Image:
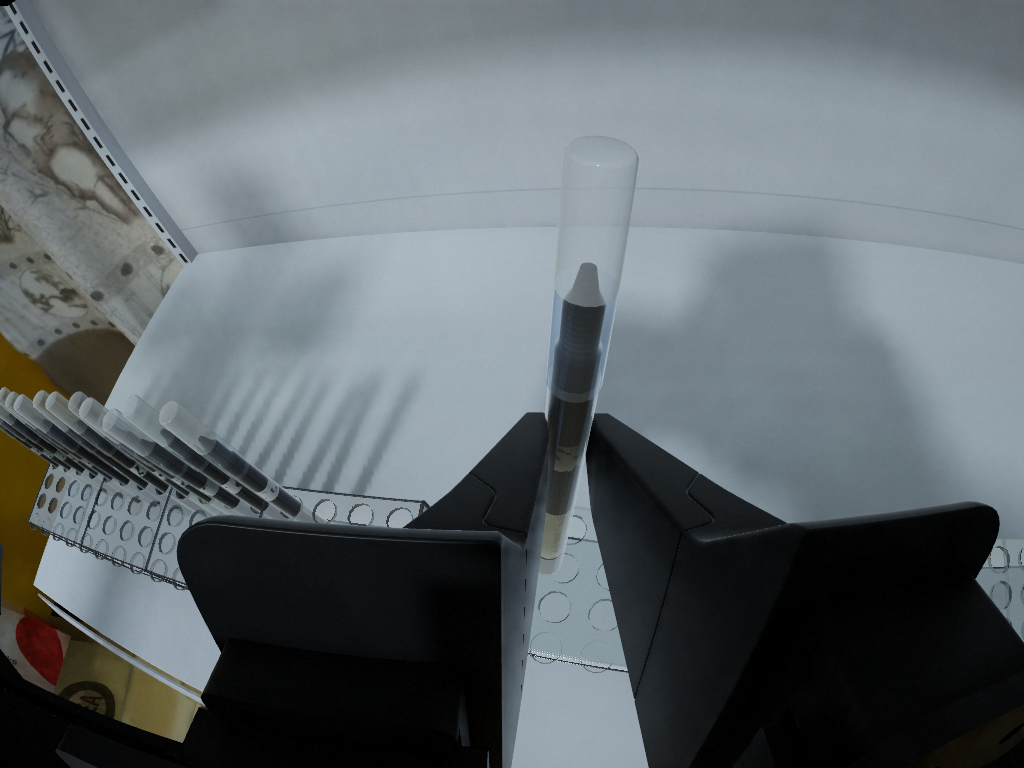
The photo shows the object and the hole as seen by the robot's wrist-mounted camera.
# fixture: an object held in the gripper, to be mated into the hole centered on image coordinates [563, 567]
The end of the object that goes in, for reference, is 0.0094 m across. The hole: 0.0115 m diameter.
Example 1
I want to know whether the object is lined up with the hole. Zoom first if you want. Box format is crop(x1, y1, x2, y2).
crop(480, 510, 620, 650)
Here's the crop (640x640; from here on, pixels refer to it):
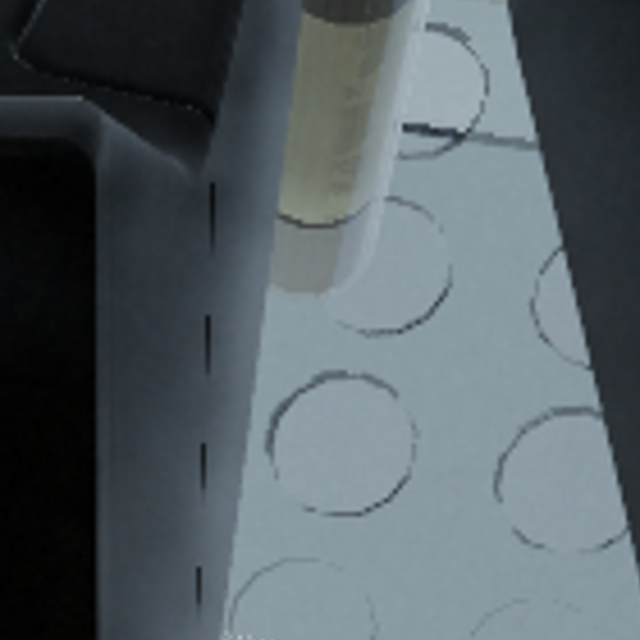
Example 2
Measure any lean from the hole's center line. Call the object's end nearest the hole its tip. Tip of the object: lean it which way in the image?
Right
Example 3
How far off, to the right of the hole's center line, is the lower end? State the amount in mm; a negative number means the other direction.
-1.6
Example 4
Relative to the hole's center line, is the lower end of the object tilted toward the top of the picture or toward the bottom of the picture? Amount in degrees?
Down, 8°
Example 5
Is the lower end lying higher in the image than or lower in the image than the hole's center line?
Lower
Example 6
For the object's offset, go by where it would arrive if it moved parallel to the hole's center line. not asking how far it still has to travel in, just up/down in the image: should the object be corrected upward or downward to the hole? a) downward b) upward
b
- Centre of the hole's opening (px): (379, 263)
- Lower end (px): (305, 239)
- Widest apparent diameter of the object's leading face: 138 px
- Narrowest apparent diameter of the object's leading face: 124 px
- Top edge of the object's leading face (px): (303, 176)
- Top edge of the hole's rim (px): (377, 195)
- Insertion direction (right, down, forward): [0.20, 0.54, 0.82]
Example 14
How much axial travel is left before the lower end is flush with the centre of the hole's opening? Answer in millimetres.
Can't tell exactly from nearly end-on: roughly 27 to 49 mm. A side view would settle it.
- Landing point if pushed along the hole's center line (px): (362, 330)
